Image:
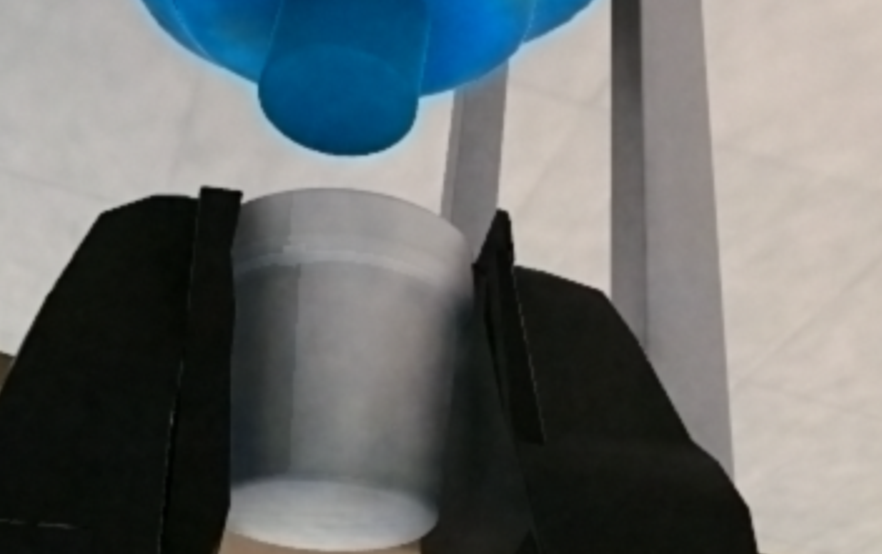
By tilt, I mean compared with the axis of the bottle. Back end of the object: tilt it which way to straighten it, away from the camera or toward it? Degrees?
Toward the camera, 5.9°
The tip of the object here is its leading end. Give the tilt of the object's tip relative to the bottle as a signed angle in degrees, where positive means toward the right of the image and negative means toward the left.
-5.9°
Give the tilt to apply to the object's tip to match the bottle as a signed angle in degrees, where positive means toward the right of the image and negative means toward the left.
+5.9°
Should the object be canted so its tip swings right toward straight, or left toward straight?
Right
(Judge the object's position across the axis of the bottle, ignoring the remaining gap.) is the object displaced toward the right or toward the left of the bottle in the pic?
toward the right
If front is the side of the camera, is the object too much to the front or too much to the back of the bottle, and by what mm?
Too much to the back, 5.5 mm.
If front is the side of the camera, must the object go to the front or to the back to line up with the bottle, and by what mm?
To the front, 5.5 mm.
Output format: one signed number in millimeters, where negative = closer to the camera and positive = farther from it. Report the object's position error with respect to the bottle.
5.5
